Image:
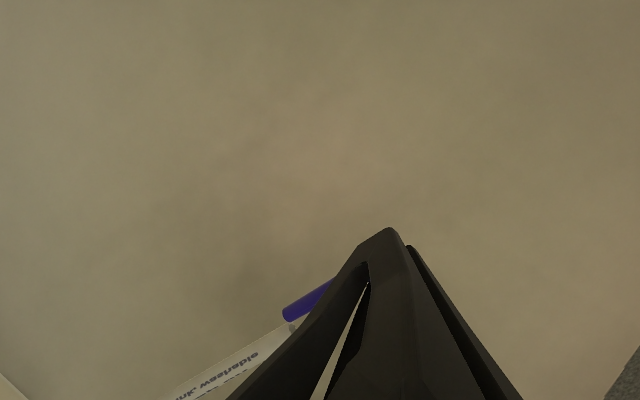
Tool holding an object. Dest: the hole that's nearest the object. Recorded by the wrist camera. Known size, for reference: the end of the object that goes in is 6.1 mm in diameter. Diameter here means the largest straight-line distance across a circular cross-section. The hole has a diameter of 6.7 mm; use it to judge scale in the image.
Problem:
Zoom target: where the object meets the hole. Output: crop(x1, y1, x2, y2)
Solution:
crop(250, 240, 360, 350)
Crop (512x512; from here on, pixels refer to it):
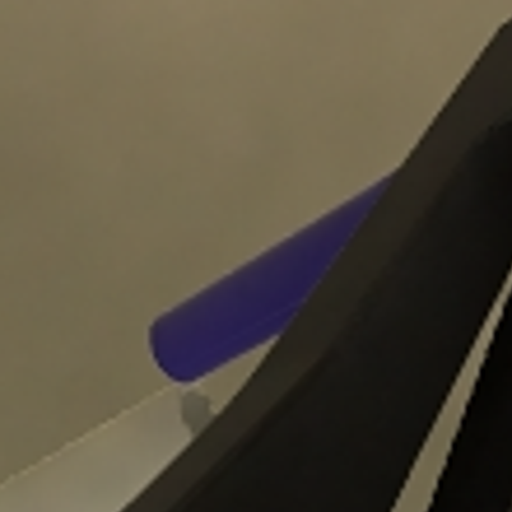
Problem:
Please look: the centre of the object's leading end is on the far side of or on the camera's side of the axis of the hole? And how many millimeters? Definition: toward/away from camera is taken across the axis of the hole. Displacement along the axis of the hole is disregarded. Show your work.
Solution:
Leading end at (179,346), hole at (203,424)
Gap along the axis ≈ 3.8 mm
Pushed straight in, it lands at (140,369)
Its miss has a component of 30.4 px towards the camera
Scale that way ≈ 4.45 px/mm
Offset = 30.4 / 4.45 = 6.8 mm
So: Camera's side, 6.8 mm
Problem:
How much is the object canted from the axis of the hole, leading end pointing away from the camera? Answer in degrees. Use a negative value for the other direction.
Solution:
26
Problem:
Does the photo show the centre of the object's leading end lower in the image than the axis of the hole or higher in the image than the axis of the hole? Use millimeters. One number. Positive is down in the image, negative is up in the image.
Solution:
-6.3
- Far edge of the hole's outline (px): (215,416)
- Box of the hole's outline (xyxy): [180, 387, 225, 462]
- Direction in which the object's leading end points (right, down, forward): [-0.66, 0.52, 0.55]
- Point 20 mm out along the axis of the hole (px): (405,307)
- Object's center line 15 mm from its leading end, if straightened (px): (335,254)
